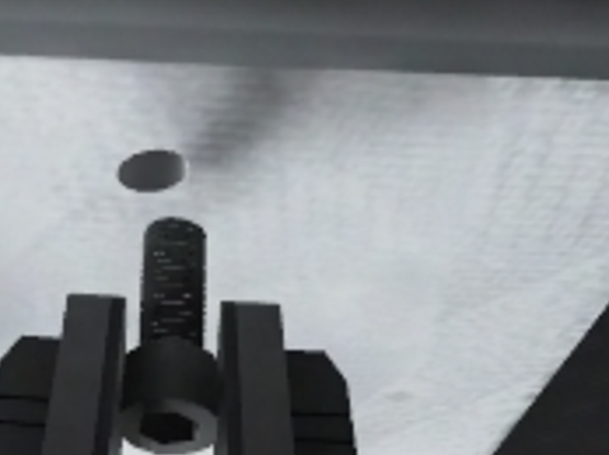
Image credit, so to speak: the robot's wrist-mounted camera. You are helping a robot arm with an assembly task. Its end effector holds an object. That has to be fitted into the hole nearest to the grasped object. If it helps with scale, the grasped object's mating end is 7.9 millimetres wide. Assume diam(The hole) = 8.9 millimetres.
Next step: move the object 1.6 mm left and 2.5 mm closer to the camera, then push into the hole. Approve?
No. Swing the object's back end 8° right and 5° farther from the camera, pivoting on its leading end. Then make that move, and slide it straight in.
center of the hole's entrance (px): [153, 171]
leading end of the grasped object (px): [174, 234]
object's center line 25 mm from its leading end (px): [169, 407]
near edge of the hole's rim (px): [150, 151]
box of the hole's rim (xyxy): [118, 151, 187, 192]
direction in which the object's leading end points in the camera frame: [0.08, -0.70, 0.71]
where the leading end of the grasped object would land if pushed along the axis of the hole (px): [167, 181]
